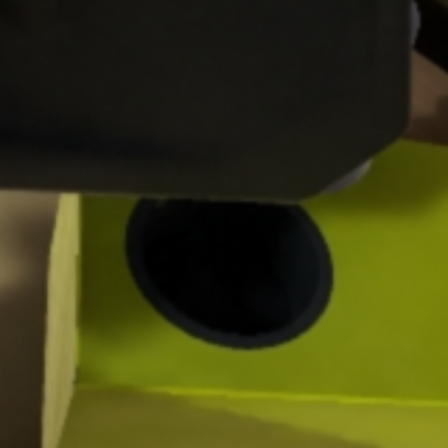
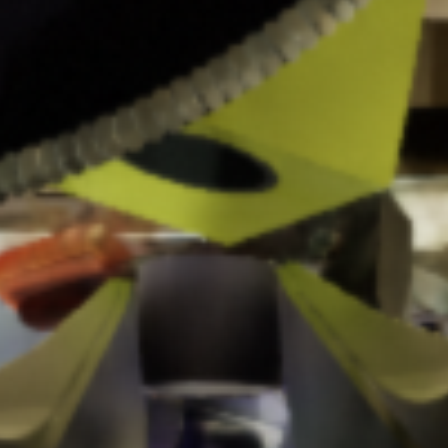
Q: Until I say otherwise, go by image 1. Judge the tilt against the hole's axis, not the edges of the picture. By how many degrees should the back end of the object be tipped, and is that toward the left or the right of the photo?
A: 8°, toward the right.

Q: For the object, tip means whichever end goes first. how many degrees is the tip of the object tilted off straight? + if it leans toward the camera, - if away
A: +9°

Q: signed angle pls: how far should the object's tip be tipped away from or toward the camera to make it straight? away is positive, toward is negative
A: +9°

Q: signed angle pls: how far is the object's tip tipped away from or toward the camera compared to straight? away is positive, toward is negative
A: -9°

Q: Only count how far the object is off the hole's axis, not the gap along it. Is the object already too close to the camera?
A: No

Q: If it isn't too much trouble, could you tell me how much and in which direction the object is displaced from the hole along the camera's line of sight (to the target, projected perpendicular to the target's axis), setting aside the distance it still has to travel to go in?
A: 6 mm away from the camera

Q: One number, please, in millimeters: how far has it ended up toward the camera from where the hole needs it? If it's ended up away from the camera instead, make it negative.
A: -6 mm
